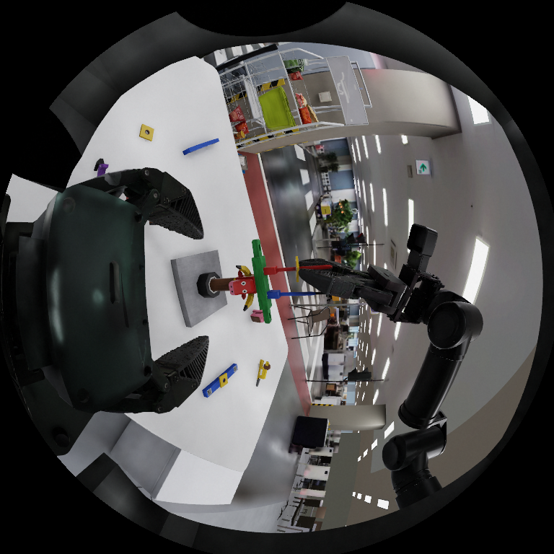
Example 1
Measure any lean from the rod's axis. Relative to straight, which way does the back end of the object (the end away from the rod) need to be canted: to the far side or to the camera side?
Camera side
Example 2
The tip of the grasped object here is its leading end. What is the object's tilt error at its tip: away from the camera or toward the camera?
The tip is off by 18° toward the camera.
